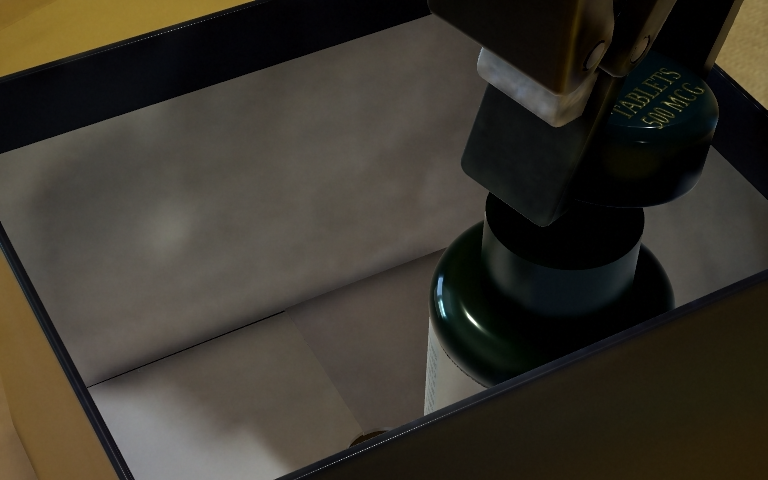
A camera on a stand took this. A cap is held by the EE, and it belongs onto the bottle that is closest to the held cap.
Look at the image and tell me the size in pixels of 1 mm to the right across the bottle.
5.2
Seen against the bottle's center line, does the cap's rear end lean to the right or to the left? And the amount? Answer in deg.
3.7 deg right
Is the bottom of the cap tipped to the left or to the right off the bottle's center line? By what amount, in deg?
3.7 deg left
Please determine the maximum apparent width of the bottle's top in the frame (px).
160
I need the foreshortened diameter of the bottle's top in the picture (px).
110
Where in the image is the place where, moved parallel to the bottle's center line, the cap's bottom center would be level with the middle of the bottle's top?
(597,173)
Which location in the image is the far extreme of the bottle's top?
(573,158)
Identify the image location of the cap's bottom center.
(601,152)
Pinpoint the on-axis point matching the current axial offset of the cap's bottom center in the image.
(567,191)
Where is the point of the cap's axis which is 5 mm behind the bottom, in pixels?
(606,131)
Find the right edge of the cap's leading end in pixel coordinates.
(700,172)
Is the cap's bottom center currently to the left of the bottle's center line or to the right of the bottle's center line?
right
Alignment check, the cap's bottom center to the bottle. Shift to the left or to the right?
left
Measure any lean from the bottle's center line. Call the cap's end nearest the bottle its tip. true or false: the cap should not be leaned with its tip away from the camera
false
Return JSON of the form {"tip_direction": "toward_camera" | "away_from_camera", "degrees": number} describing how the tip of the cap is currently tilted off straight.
{"tip_direction": "toward_camera", "degrees": 11.1}
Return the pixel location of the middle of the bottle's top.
(564,212)
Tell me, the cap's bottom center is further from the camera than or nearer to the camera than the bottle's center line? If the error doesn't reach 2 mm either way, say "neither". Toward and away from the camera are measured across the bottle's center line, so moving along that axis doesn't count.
further
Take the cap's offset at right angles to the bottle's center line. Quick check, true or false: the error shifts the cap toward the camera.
False
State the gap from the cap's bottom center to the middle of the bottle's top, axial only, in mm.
5.4
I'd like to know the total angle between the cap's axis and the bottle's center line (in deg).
11.7
